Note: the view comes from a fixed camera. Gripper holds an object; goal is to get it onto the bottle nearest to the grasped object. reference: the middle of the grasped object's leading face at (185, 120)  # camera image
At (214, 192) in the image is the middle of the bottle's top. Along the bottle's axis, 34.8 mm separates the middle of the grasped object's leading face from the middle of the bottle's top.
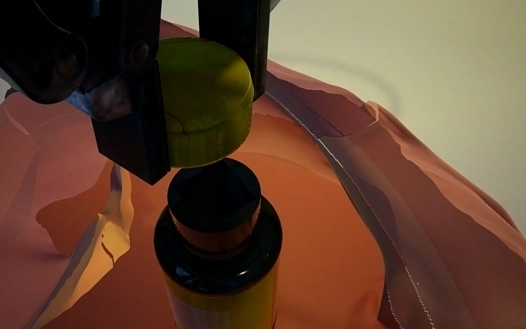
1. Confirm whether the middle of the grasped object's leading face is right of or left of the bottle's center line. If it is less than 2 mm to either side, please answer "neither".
Left

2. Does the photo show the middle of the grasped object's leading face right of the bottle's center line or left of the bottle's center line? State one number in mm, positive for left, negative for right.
6

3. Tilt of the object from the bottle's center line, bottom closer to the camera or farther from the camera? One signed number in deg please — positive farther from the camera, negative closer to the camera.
-5

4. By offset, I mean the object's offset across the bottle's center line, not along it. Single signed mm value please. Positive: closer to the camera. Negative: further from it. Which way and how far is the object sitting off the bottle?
-3

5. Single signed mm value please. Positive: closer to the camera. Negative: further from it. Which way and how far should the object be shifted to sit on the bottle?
3
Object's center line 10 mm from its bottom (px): (183, 94)
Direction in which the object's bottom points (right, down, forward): [-0.04, 0.69, 0.73]
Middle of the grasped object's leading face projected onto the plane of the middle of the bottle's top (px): (194, 187)
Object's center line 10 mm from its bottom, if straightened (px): (182, 96)
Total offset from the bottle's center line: 7 mm
